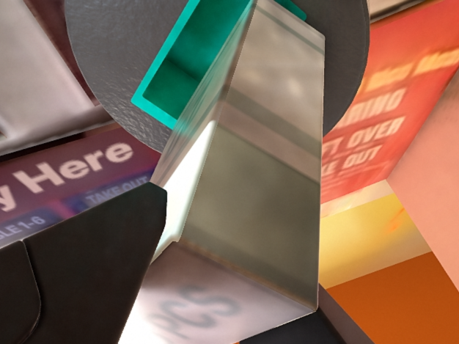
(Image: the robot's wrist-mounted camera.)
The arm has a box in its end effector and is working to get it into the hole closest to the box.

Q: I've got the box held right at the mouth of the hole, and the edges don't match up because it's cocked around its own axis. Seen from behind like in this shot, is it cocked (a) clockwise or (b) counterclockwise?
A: b

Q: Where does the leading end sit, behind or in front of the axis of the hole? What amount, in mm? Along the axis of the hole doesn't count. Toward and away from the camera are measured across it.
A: 5 mm in front

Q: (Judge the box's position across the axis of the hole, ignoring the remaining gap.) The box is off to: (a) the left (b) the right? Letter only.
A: b

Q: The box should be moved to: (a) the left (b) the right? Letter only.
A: a

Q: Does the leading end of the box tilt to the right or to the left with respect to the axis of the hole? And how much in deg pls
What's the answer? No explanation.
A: 1° left

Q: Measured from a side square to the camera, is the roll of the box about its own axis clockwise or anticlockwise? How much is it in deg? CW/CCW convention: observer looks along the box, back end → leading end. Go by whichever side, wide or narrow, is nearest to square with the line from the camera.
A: 18° clockwise

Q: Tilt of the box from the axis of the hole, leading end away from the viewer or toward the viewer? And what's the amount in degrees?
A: 4° away

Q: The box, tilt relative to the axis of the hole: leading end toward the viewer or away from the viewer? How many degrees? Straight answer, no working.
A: 4° away
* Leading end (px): (239,87)
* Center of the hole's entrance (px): (203,66)
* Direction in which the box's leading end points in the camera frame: [0.25, -0.75, 0.62]
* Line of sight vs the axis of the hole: 35°
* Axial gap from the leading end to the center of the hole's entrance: 10 mm
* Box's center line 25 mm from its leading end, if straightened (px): (222,136)
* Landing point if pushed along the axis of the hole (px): (244,71)
